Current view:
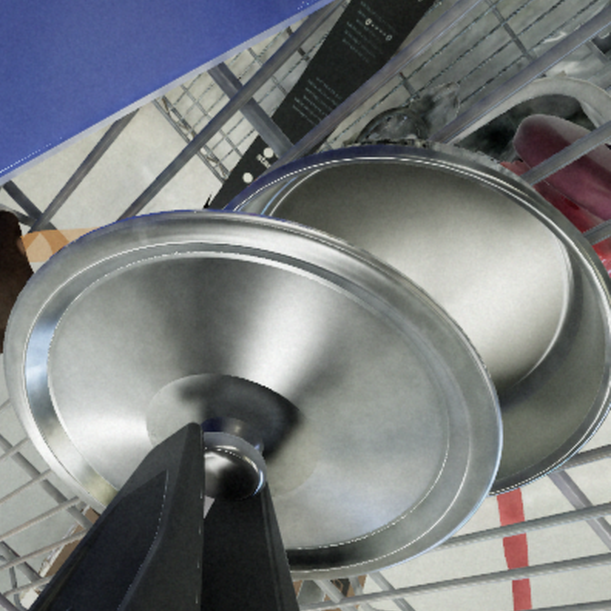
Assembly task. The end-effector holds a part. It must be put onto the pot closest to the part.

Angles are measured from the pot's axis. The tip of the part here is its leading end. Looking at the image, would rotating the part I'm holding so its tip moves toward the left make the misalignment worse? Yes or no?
Yes
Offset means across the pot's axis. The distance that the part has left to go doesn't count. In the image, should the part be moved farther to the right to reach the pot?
Yes
